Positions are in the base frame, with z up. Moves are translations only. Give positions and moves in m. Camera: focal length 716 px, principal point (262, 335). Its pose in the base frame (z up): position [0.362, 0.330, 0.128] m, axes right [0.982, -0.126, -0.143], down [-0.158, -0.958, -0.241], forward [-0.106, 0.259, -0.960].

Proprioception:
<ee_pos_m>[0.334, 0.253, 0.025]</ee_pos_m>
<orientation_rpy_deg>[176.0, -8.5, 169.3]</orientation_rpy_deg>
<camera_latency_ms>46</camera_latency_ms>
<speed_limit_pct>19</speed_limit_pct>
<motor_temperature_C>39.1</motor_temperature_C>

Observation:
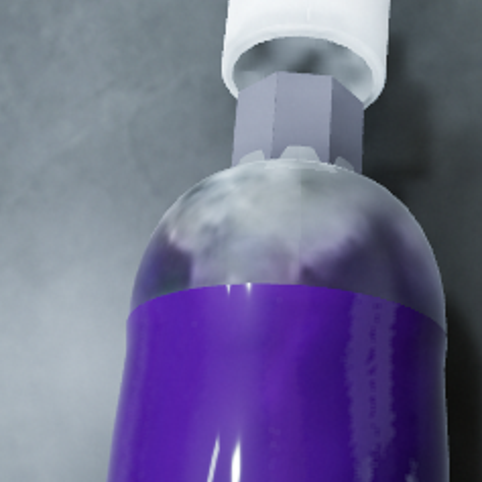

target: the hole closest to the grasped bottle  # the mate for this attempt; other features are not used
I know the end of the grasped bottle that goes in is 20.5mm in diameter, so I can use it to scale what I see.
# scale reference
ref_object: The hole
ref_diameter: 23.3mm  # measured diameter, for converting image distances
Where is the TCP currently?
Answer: [0.334, 0.253, 0.025]
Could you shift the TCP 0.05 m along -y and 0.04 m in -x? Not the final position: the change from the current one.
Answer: [-0.040, -0.050, 0.000]
